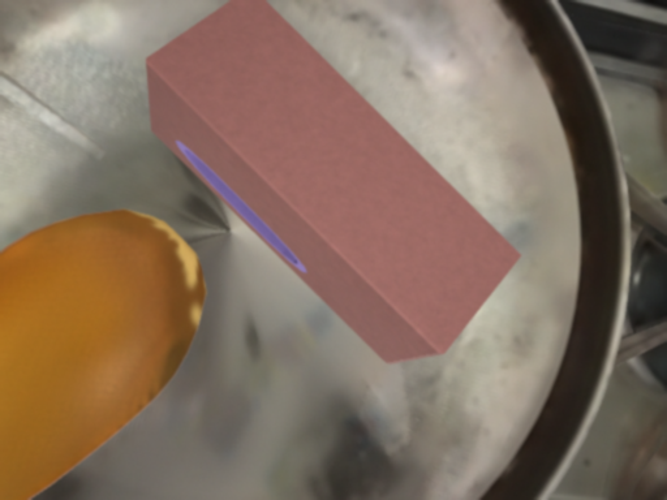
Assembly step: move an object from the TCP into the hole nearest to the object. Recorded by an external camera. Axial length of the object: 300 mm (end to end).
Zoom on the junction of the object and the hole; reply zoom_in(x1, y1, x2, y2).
zoom_in(10, 50, 390, 430)
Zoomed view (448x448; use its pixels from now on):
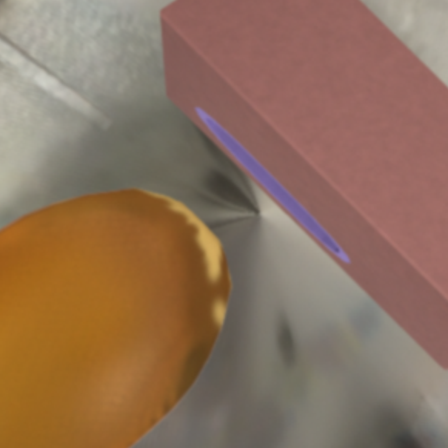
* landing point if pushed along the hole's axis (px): [269, 162]
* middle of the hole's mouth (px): [273, 186]
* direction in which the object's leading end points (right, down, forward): [0.66, -0.66, 0.37]
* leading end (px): [200, 222]
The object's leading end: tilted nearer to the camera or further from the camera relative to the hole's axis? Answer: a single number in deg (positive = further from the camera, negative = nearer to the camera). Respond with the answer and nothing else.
-1
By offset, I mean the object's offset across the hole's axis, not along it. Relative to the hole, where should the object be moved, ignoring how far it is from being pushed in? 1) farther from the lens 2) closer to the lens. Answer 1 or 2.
1
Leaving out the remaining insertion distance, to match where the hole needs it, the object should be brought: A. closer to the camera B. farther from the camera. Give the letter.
B
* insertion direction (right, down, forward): [0.65, -0.66, 0.38]
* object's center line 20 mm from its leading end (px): [119, 291]
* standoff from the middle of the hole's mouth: 19.2 mm
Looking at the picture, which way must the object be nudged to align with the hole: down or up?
Down
